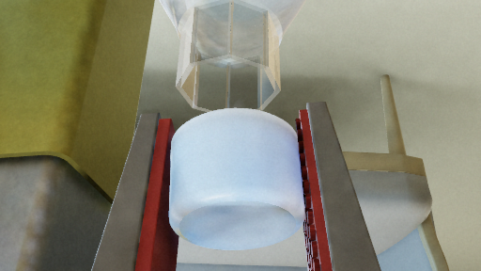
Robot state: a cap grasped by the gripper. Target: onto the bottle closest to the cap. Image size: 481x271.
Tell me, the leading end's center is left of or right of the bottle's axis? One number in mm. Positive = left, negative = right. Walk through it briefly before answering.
Leading end at [234, 144], bottle at [228, 89]
Gap along the axis ≈ 12.5 mm
Pushed straight on, it lands at [236, 103]
Its miss has a component of 8.4 px right
Scale that way ≈ 3.84 px/mm
Offset = 8.4 / 3.84 = 2.2 mm
Answer: -2.2
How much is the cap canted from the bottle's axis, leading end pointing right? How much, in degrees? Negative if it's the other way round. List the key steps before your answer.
Leading end at [234, 144]
20 mm back along its center line: [237, 217]
If it were straight, that would be at [232, 219]
The difference has a component of 5.0 px right
At about 4.35 px/mm, that's 5.0 / 4.35 = 1.1 mm
Its rear end leans asin(1.1 / 20) = 3° that way, so its leading end points left
Answer: -3
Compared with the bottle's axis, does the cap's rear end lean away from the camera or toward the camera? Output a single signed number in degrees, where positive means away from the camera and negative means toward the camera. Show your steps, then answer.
If it were straight, the cap would be seen about 60° from end-on
It's seen about 56° from end-on
Its rear end leans 60 - 56 = 4° toward the camera, so its leading end points away from the camera
Answer: -4
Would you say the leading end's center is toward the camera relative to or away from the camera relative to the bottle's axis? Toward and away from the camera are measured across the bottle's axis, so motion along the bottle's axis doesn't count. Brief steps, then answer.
Leading end at [234, 144], bottle at [228, 89]
Gap along the axis ≈ 12.5 mm
Pushed straight on, it lands at [236, 103]
Its miss has a component of 14.3 px away from the camera
Scale that way ≈ 2.24 px/mm
Offset = 14.3 / 2.24 = 6.4 mm
Answer: away
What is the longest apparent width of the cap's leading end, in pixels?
127 px
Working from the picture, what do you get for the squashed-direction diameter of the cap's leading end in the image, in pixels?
71 px
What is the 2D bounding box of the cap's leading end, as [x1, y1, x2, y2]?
[171, 105, 298, 176]
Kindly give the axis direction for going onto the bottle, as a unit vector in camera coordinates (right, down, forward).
[0.02, -0.86, 0.51]
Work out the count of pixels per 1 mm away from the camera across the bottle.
2.3
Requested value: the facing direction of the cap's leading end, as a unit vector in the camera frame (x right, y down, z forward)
[-0.04, -0.82, 0.57]
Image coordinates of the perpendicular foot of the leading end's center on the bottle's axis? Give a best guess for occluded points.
[226, 130]
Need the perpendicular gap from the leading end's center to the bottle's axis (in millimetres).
6.7 mm
